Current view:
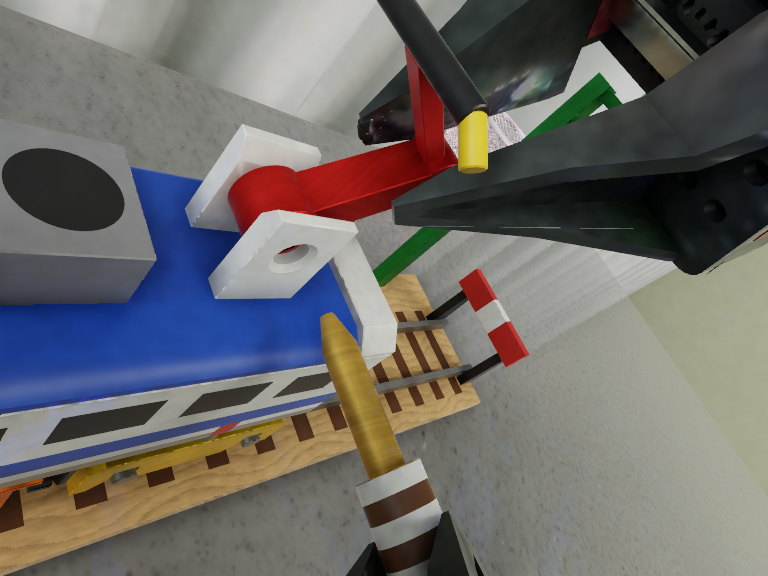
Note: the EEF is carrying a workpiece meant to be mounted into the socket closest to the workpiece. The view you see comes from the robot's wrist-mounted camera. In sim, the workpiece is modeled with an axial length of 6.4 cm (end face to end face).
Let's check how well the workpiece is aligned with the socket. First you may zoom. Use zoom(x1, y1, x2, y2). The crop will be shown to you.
zoom(140, 150, 420, 430)
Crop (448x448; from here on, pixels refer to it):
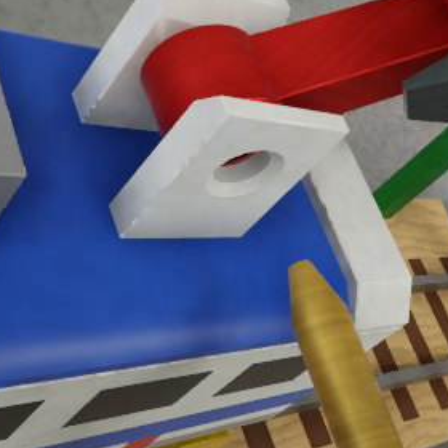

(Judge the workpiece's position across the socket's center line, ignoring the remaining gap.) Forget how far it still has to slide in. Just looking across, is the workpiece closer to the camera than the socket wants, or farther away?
farther away

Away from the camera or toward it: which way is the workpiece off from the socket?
away
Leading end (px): [299, 265]
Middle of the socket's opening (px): [245, 173]
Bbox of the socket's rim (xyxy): [210, 153, 279, 192]
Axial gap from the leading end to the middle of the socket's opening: 14.4 mm
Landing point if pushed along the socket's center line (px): [264, 180]
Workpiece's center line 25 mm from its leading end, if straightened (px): [366, 433]
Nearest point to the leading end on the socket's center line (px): [280, 261]
